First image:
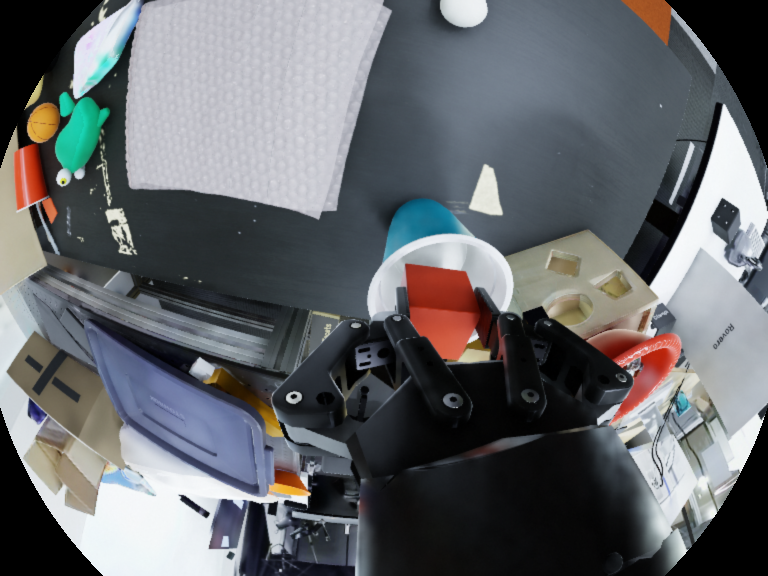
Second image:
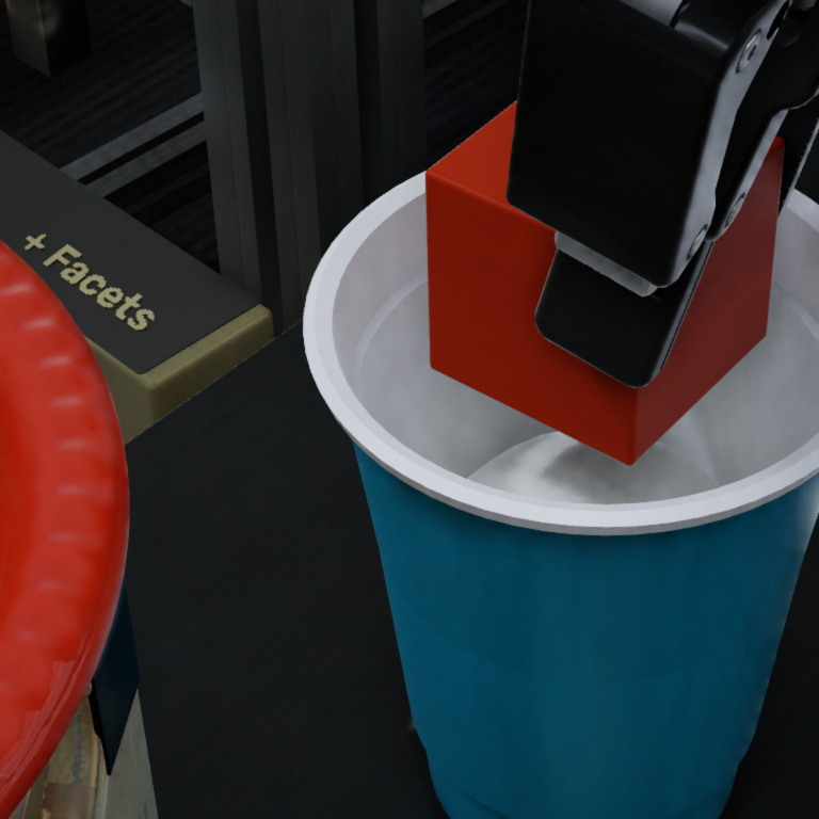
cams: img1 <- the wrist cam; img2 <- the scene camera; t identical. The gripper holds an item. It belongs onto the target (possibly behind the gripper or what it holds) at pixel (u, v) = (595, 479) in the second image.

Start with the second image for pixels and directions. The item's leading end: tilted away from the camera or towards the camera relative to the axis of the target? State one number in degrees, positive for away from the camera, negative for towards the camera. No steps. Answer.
-1

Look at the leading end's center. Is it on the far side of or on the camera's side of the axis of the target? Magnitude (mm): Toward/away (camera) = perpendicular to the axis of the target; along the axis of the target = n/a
far side, 8.3 mm

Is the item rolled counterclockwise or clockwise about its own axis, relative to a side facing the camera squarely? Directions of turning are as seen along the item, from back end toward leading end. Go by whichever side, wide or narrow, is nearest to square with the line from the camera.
clockwise
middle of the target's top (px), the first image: [434, 269]
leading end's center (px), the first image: [429, 291]
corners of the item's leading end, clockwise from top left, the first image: [405, 262], [466, 270], [449, 316], [394, 310]
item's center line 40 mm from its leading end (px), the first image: [436, 332]
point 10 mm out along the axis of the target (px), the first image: [436, 276]
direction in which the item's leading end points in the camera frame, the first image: [0.01, -0.61, 0.79]
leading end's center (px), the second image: [598, 352]
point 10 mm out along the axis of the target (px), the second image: [597, 440]
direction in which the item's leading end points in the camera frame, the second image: [0.02, 0.74, 0.67]
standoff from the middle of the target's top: 24.1 mm
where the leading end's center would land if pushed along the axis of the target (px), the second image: [595, 448]
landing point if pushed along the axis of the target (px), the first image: [425, 273]
